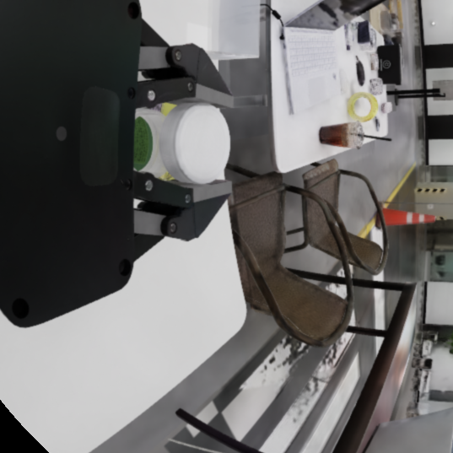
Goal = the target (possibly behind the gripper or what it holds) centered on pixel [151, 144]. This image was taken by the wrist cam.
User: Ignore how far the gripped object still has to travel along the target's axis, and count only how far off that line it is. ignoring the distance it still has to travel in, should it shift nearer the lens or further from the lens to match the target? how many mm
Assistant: nearer the lens, 10.8 mm
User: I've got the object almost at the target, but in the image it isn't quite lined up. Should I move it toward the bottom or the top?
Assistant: bottom
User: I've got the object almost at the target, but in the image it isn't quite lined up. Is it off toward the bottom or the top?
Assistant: top
